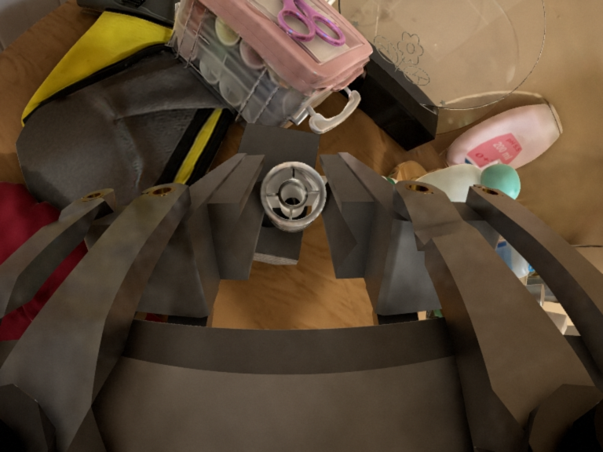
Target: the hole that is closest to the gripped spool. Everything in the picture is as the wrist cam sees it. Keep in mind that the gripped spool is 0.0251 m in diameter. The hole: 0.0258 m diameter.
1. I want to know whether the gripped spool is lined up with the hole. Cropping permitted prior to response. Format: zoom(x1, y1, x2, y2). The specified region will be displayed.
zoom(210, 130, 360, 280)
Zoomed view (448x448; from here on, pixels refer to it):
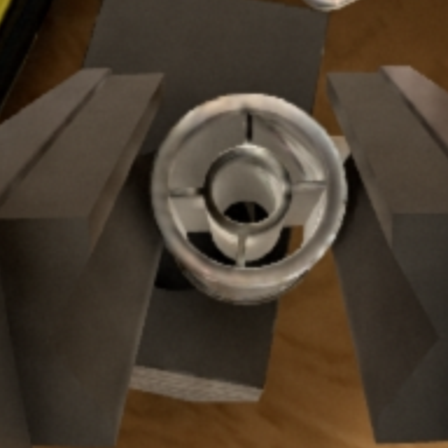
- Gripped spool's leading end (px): (245, 227)
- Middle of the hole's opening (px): (179, 216)
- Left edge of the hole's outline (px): (104, 221)
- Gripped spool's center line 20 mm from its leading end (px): (246, 206)
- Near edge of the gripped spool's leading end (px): (251, 304)
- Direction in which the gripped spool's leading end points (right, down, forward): [-0.04, 0.07, 1.00]
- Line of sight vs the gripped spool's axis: 8.3°
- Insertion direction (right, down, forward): [-0.05, 0.22, 0.97]
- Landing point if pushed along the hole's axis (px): (244, 235)

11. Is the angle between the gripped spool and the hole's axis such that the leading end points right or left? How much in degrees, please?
Right, 1.4°

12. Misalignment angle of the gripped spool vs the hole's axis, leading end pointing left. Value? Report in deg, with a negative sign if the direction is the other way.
-1.4

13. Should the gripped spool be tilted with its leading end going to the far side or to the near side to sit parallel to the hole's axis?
Near side

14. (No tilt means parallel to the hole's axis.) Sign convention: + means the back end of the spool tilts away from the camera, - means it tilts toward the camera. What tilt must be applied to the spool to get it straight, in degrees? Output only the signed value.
+8.4

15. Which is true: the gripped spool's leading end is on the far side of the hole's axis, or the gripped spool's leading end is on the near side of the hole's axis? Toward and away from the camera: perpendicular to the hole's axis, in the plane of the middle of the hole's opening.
Near side

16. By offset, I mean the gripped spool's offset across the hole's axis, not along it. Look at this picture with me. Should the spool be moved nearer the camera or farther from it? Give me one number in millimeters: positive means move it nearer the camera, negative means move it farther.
-4 mm
